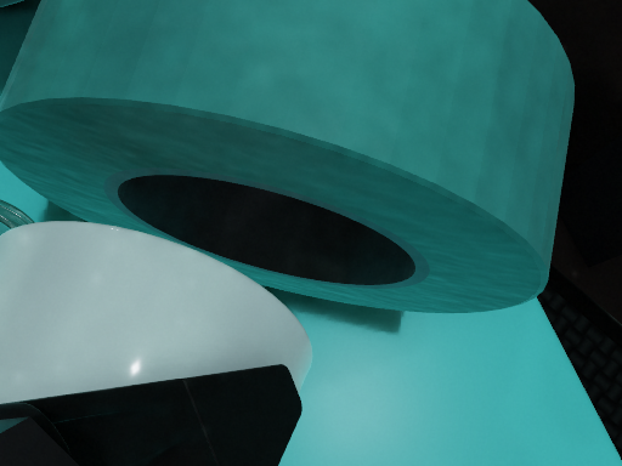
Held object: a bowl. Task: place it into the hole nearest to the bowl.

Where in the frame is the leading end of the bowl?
(152, 320)
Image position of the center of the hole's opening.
(266, 238)
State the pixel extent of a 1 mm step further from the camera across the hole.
0.9
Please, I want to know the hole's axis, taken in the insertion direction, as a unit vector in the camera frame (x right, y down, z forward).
[0.24, -0.93, 0.27]
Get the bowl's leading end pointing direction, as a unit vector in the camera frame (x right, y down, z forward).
[0.20, -0.80, 0.57]
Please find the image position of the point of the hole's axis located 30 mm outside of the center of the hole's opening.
(237, 342)
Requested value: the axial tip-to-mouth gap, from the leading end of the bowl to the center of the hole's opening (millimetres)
30.9
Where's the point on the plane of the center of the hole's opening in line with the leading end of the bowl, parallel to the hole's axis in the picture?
(187, 207)
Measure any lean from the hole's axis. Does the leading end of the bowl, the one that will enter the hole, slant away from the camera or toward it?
away
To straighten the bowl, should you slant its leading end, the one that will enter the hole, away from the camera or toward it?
toward
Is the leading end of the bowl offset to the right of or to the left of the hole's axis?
left
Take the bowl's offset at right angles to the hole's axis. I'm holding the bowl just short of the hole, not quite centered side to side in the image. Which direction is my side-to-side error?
Leftward.
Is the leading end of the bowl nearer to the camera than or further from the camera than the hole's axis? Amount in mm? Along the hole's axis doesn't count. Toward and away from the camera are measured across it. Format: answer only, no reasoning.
9.1 mm nearer
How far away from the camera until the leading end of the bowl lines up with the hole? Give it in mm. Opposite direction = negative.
9.1
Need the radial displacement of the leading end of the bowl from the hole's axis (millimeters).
24.6
